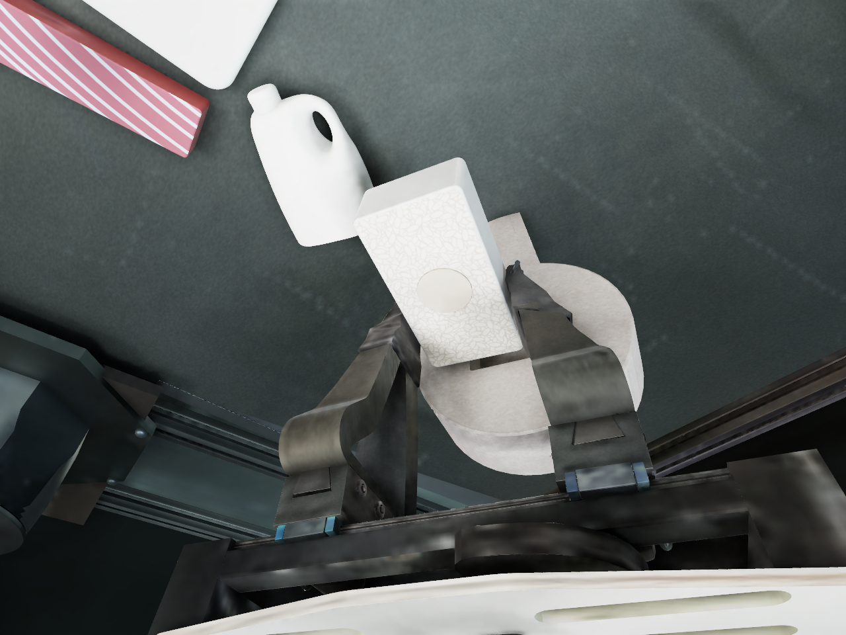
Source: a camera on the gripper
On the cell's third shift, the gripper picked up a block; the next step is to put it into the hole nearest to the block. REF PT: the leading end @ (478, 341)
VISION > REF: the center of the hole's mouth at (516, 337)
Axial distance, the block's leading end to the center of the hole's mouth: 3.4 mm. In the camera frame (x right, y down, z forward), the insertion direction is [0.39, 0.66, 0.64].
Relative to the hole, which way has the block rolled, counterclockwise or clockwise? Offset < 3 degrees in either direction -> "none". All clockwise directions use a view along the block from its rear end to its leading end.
none

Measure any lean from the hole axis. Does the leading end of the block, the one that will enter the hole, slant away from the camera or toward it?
toward

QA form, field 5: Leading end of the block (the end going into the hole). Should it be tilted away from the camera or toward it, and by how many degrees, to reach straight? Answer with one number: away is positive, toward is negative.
5°

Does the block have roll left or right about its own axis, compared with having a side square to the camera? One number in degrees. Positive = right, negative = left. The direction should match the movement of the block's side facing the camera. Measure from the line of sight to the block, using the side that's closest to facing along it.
-18

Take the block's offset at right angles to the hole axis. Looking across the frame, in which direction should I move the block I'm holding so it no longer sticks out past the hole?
To the right.

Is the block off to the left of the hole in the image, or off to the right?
It's off to the left.

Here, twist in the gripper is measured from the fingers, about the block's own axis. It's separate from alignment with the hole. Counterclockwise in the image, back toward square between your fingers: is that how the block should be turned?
Yes

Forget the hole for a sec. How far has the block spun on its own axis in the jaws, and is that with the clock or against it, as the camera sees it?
2 degrees with the clock

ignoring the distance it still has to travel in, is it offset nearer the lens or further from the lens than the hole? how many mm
further from the lens, 3.6 mm

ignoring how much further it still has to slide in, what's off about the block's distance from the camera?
it's too far

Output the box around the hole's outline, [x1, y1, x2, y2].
[468, 305, 571, 371]

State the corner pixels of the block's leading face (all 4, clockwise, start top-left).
(438, 333), (521, 314), (524, 350), (434, 369)

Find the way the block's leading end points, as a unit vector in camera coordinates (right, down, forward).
[0.38, 0.72, 0.58]

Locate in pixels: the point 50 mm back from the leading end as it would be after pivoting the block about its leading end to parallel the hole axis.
(430, 246)
